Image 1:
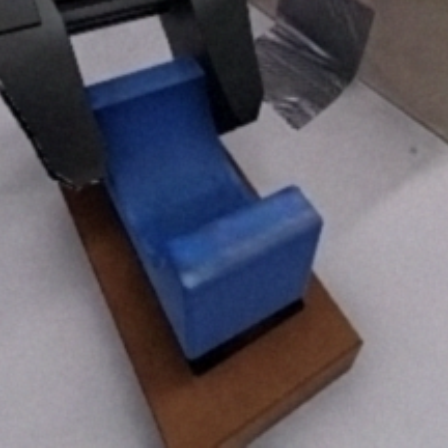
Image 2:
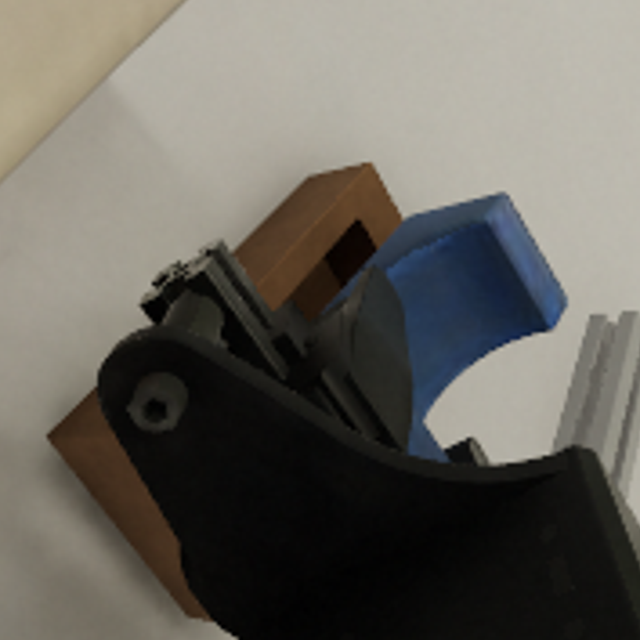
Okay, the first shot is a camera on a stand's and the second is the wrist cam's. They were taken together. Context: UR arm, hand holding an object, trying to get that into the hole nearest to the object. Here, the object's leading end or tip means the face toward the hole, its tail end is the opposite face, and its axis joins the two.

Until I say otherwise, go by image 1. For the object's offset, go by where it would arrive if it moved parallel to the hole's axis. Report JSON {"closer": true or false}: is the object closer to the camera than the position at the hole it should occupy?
{"closer": true}

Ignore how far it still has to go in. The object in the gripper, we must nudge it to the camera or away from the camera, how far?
Away from the camera, 2 mm.

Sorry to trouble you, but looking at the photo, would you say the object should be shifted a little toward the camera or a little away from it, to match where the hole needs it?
away

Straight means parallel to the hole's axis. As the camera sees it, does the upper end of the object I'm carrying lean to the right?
Yes

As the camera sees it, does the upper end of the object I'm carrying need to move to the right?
No

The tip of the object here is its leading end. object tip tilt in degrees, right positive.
-3.2

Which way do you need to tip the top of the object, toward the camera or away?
toward

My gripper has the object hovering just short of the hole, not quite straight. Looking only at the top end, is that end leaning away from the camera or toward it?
Away from the camera.
